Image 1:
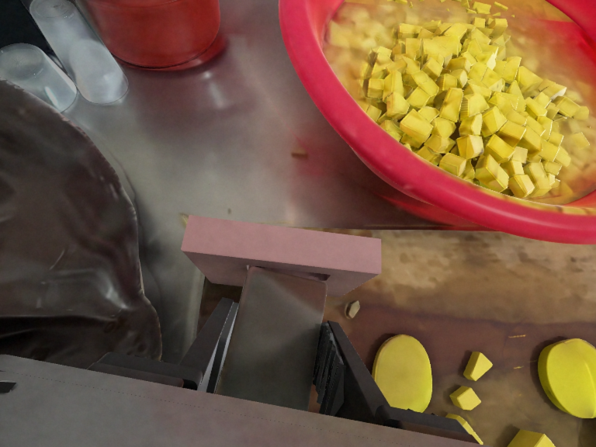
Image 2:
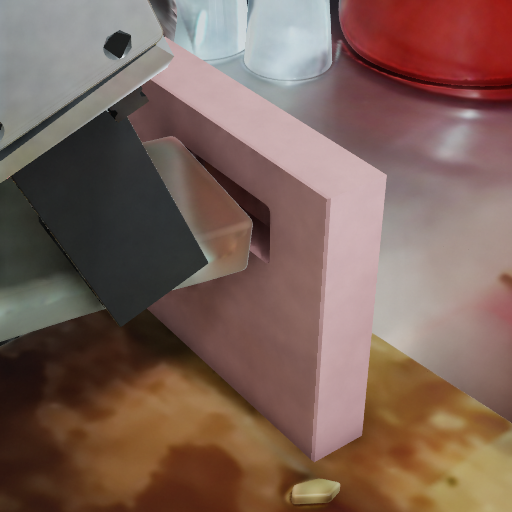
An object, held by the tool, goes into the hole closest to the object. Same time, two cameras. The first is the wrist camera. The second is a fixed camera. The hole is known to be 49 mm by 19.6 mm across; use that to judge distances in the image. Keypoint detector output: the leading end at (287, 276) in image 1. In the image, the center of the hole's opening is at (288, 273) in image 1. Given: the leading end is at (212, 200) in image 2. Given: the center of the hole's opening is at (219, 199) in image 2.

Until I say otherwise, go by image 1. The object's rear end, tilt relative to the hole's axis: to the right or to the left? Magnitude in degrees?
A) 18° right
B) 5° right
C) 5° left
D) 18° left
C

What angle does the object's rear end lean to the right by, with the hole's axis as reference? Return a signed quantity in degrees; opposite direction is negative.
-5

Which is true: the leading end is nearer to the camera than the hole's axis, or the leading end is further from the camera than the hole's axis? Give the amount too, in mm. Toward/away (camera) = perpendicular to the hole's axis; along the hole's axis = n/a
0.5 mm nearer

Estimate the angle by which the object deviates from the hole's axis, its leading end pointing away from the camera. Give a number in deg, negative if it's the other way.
3

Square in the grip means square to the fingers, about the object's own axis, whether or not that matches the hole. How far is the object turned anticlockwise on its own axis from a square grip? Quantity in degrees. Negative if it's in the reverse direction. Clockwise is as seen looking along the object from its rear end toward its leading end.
-3

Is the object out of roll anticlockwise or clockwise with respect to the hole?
clockwise

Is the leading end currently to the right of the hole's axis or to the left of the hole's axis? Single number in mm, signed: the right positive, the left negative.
-0.2

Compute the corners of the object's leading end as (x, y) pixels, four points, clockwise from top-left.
(250, 263), (328, 282), (320, 288), (248, 271)

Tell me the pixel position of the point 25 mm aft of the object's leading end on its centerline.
(278, 319)

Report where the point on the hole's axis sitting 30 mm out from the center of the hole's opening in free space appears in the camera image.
(282, 326)

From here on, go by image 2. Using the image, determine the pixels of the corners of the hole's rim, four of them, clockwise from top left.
(172, 136), (270, 208), (269, 265), (173, 191)

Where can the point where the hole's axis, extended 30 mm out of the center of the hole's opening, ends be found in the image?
(132, 233)

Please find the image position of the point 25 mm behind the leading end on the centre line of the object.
(136, 220)

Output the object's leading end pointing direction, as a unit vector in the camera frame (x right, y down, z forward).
[0.85, -0.25, 0.47]

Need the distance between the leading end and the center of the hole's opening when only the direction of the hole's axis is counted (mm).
2.2

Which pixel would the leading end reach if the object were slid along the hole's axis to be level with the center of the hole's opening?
(218, 197)

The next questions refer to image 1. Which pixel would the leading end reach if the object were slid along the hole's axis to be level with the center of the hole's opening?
(287, 273)
